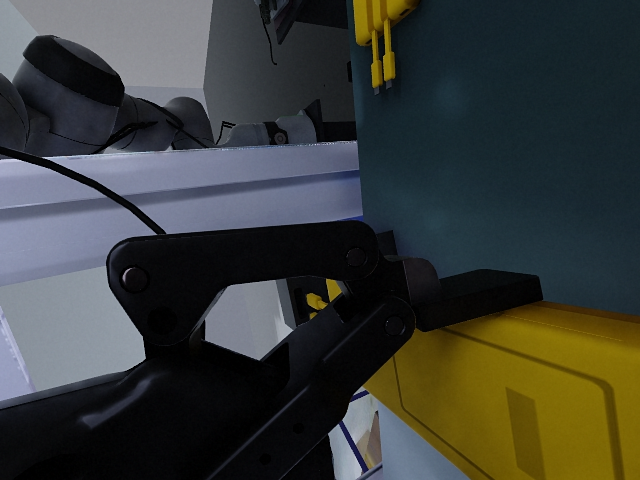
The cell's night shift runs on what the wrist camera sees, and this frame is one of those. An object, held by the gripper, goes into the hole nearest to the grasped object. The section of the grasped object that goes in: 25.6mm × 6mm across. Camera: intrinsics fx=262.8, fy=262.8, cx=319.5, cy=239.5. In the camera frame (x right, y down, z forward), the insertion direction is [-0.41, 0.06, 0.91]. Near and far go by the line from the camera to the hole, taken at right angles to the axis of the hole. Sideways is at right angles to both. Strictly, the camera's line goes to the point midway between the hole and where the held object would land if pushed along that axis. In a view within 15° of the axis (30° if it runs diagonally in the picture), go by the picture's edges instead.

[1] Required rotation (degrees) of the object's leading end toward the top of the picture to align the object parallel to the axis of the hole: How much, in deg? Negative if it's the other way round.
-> -1
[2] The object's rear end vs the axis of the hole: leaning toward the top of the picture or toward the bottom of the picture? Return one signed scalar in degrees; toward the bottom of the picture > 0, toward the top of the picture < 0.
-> +1
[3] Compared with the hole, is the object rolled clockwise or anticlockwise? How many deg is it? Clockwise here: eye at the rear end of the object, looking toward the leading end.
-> 1 degree clockwise
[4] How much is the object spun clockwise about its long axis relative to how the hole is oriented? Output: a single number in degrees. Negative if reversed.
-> +1
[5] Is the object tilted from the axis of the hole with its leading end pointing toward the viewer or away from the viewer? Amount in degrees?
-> 1 degree toward
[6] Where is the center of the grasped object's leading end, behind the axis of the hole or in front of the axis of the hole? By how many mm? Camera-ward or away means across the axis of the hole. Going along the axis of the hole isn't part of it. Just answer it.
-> 3.0 mm behind
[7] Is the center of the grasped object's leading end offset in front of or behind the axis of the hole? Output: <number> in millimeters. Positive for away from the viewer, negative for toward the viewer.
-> +3.0
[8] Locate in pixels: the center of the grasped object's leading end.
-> (308, 306)
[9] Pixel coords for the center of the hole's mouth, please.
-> (300, 303)
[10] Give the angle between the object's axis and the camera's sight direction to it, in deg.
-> 25
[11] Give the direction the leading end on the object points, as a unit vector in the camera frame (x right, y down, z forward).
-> [-0.42, 0.03, 0.91]
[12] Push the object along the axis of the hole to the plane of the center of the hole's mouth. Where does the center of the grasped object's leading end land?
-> (303, 304)
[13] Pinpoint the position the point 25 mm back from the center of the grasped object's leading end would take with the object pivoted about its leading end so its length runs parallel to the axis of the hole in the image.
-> (320, 312)
